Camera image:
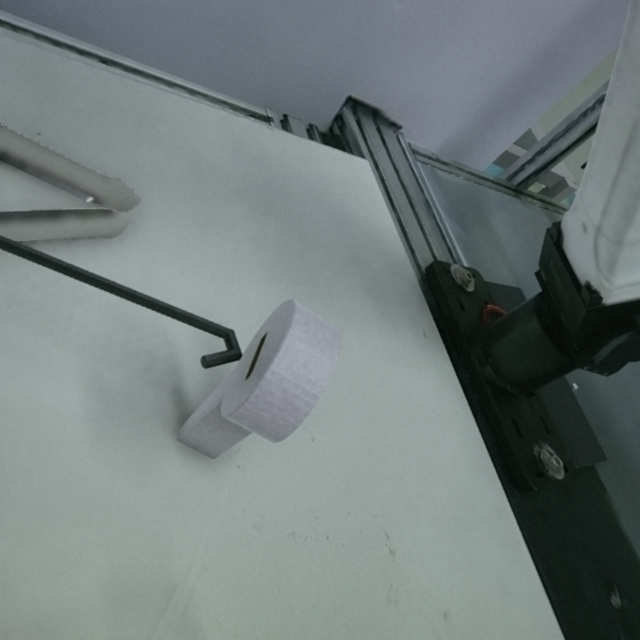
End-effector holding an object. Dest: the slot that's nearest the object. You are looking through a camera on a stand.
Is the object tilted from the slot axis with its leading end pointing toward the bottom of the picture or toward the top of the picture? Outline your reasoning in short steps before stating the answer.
Leading end at (242,356)
50 mm back along its center line: (112,304)
If it were straight, that would be at (120,285)
The difference has a component of 20.9 px toward the bottom of the picture
At about 2.86 px/mm, that's 20.9 / 2.86 = 7.3 mm
Its back end leans asin(7.3 / 50) = 8° that way, so its leading end points toward the top of the picture
Answer: Up
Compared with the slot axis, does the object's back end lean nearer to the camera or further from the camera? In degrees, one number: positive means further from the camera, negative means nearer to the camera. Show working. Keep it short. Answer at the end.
If it were straight, the object would be seen about 79° from end-on
It's seen about 86° from end-on
Its back end leans 86 - 79 = 7° further from the camera, so its leading end points nearer to the camera
Answer: 7
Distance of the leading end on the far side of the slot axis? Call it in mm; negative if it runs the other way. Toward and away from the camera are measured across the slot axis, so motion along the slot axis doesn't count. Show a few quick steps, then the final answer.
Leading end at (242,356), slot at (256,355)
Gap along the axis ≈ 4.4 mm
Pushed straight in, it lands at (251,362)
Its miss has a component of 0.5 px further from the camera
Scale that way ≈ 0.56 px/mm
Offset = 0.5 / 0.56 = 0.9 mm
Answer: 0.9
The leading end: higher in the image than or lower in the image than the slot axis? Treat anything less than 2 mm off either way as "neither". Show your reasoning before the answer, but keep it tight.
Leading end at (242,356), slot at (256,355)
Gap along the axis ≈ 4.4 mm
Pushed straight in, it lands at (251,362)
Its miss has a component of 8.1 px toward the bottom of the picture
Scale that way ≈ 2.66 px/mm
Offset = 8.1 / 2.66 = 3.0 mm
Answer: Lower
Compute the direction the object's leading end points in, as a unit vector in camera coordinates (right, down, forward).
[0.90, 0.39, 0.19]
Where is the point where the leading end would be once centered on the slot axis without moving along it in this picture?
(246,349)
